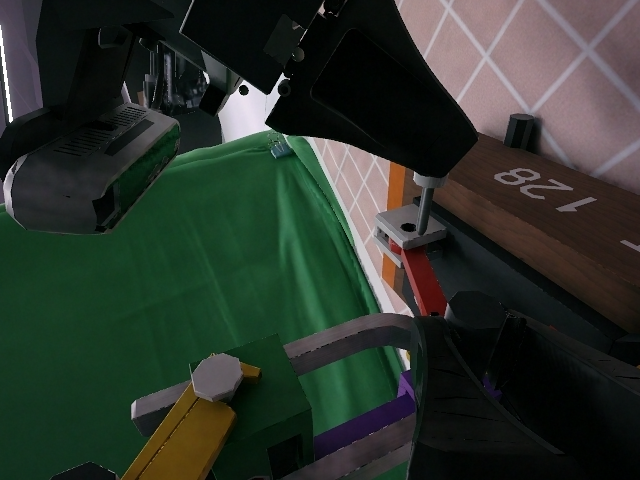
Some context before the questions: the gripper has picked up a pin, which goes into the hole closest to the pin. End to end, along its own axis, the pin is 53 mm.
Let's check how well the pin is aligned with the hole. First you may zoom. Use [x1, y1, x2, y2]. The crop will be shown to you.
[370, 180, 490, 300]
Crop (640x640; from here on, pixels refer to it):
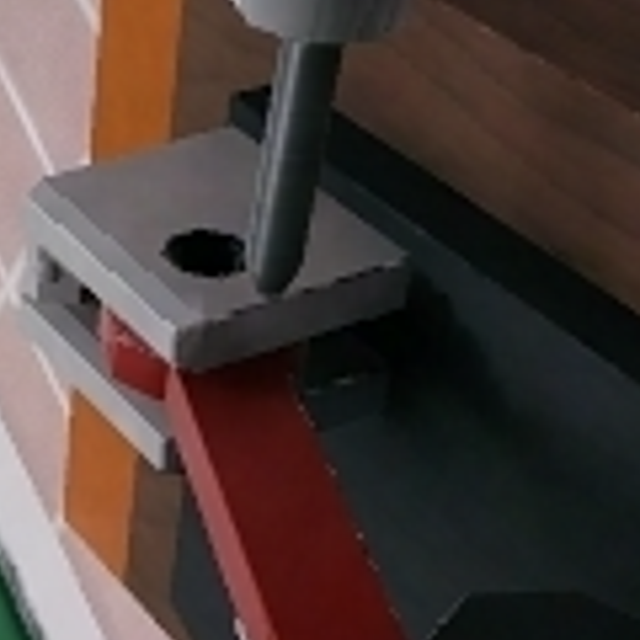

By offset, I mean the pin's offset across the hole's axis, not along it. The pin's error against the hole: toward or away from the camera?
Toward

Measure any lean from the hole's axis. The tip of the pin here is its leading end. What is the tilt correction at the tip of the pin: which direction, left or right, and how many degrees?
Right, 2°

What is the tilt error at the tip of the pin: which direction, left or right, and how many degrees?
Left, 2°
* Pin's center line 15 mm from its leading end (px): (295, 137)

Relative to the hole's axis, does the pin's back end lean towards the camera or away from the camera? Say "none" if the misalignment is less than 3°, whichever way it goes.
Away

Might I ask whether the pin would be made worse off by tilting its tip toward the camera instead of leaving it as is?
Yes
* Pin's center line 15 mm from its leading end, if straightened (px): (288, 143)
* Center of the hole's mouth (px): (208, 254)
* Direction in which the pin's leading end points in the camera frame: [-0.02, 0.86, 0.51]
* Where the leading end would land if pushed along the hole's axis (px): (265, 304)

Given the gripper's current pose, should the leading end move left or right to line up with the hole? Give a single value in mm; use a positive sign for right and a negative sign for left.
-5.5

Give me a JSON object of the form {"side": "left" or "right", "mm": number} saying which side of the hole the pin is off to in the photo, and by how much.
{"side": "right", "mm": 5.5}
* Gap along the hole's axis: 1.4 mm
